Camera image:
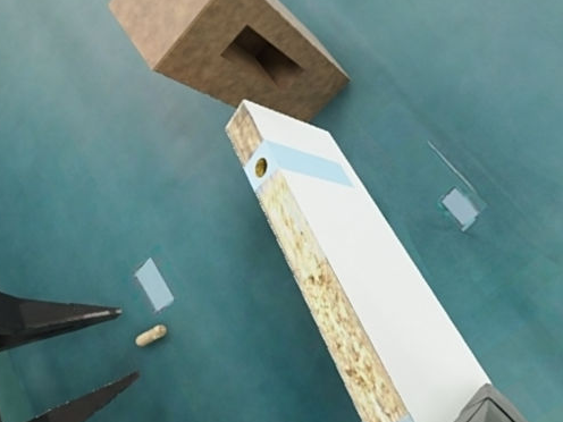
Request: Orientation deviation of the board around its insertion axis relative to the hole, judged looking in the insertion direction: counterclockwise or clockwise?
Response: counterclockwise
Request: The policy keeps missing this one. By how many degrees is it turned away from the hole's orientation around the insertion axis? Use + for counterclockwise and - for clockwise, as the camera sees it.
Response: 12°
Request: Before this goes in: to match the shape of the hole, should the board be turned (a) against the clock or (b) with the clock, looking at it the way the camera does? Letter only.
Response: b
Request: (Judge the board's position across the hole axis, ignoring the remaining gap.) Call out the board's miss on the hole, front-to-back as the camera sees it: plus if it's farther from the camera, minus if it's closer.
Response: +7.0 mm
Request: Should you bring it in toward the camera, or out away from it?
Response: In toward the camera
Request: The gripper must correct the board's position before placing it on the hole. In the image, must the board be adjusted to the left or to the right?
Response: To the right
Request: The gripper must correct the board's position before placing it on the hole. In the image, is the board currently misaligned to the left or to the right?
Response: To the left
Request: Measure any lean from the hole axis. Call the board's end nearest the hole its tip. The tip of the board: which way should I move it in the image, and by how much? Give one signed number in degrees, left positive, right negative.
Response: 5°
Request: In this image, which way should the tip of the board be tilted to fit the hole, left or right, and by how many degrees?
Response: Left, 5 degrees
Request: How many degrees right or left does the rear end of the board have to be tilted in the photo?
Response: 5° right.
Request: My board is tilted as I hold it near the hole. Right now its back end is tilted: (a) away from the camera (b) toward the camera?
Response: b
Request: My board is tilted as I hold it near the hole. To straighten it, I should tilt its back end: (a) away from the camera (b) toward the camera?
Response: a
